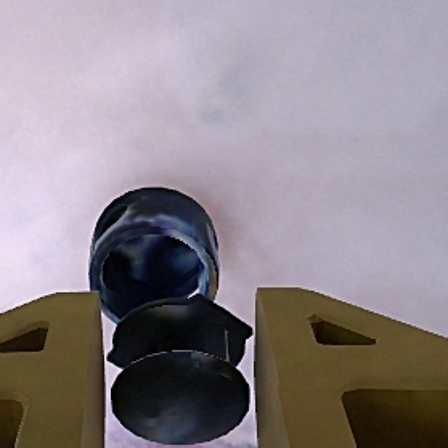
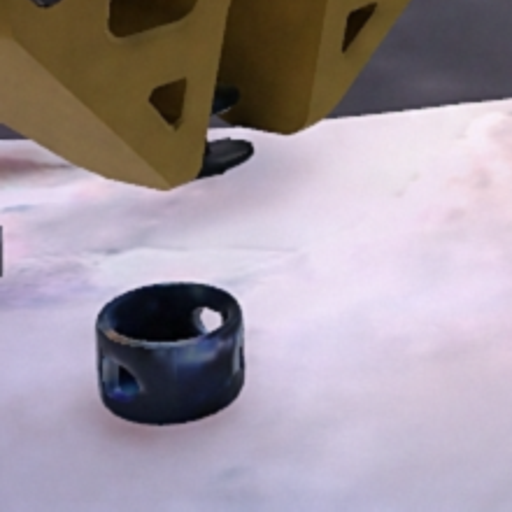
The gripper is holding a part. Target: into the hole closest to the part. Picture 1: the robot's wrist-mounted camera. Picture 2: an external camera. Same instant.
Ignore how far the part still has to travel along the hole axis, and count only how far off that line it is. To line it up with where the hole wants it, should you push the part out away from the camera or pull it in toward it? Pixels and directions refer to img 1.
Push out
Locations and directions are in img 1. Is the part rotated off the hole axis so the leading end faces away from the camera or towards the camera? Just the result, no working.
towards
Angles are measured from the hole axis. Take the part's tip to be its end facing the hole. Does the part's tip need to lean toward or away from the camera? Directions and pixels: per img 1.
It needs to lean away from the camera.
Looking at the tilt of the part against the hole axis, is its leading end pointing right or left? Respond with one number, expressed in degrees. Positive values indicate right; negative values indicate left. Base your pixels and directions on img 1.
-1
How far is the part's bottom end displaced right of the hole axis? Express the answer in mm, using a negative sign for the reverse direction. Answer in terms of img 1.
3
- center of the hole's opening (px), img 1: (153, 283)
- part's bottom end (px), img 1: (178, 339)
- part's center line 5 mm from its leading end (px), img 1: (179, 382)
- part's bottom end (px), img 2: (193, 167)
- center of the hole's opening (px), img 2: (169, 312)
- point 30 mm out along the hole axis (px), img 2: (158, 70)
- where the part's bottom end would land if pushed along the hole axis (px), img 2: (200, 346)
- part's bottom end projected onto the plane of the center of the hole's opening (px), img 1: (177, 223)
